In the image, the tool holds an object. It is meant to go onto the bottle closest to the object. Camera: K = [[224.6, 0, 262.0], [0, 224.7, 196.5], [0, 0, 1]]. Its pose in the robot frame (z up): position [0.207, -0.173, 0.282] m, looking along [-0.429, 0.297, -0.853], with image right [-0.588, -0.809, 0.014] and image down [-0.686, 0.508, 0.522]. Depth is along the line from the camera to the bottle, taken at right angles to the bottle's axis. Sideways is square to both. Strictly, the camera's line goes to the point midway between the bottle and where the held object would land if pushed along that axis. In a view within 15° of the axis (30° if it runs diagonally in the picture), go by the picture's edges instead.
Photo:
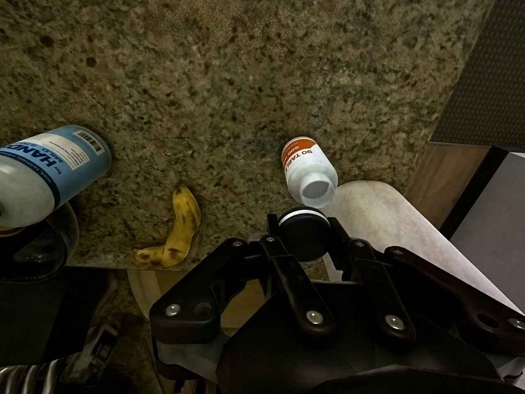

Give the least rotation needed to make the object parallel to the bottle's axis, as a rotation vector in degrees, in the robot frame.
[-1, -4, 0]

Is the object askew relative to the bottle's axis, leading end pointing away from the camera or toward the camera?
away

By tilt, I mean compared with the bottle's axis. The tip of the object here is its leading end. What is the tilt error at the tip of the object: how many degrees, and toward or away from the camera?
4.2° away from the camera

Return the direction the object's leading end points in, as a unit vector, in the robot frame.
[-0.07, 0.02, -1.00]

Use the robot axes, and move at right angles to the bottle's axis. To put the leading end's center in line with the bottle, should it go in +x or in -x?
-x

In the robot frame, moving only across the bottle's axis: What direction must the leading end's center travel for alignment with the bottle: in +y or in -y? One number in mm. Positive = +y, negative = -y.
-18.7
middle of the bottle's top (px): x=318, y=195
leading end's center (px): x=301, y=229
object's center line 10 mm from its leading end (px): x=303, y=237
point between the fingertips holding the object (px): x=300, y=226
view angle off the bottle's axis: 34.0°
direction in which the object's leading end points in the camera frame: [0.01, -0.46, 0.89]
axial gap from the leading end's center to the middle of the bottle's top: 47.9 mm
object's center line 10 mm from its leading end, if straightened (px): x=304, y=238
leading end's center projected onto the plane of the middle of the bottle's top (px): x=293, y=195
